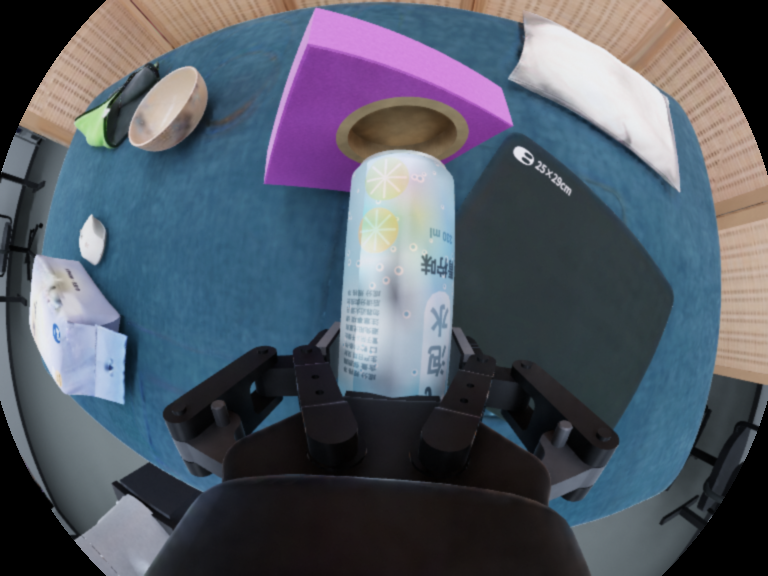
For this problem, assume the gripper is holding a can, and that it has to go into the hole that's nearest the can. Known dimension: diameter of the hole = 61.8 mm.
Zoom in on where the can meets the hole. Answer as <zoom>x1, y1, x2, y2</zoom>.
<zoom>190, 50, 620, 480</zoom>
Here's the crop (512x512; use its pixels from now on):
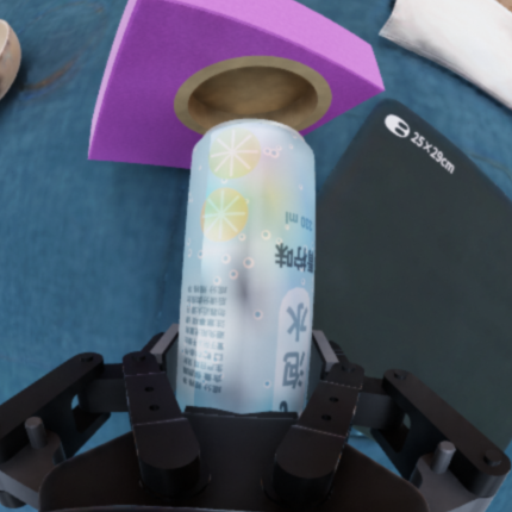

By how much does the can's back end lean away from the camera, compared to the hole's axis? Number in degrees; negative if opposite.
-2

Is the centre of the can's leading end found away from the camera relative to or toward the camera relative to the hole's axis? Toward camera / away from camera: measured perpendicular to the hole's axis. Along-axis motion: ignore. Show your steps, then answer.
Leading end at (253, 145), hole at (253, 106)
Gap along the axis ≈ 19.0 mm
Pushed straight in, it lands at (251, 111)
Its miss has a component of 4.9 px away from the camera
Scale that way ≈ 1.08 px/mm
Offset = 4.9 / 1.08 = 4.5 mm
Answer: away

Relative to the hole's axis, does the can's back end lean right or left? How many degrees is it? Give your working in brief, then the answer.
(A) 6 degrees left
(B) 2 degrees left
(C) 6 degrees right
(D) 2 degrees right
Leading end at (253, 145)
50 mm back along its center line: (248, 250)
If it were straight, that would be at (260, 250)
The difference has a component of 12.0 px left
At about 2.33 px/mm, that's 12.0 / 2.33 = 5.2 mm
Its back end leans asin(5.2 / 50) = 6° that way, so its leading end points right
Answer: A

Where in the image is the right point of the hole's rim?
(317, 104)

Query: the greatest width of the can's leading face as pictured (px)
105 px

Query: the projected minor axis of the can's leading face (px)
48 px

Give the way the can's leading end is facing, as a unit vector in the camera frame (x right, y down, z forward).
[0.06, -1.00, 0.06]
